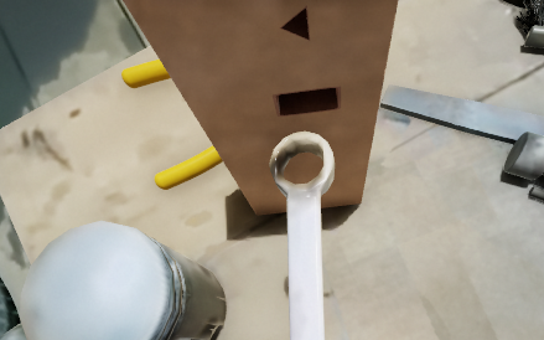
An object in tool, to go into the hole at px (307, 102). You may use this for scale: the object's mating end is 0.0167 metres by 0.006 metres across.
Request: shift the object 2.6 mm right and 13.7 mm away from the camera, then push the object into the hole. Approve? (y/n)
No. Tilt the object's tail end 3.8 degrees right and 3.2 degrees toward the camera, pivoting on its leading end. Roll it 4.4 degrees clockwise, as seen from its tail end. Then make that move, and guide it straight in.
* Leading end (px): (302, 138)
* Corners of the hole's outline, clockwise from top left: (275, 95), (338, 87), (337, 108), (280, 116)
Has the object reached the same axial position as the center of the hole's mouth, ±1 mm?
No
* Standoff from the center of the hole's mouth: 22.5 mm
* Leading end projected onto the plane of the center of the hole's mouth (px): (295, 64)
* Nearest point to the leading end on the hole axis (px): (314, 166)
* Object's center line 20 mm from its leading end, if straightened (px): (309, 209)
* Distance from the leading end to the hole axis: 13.9 mm
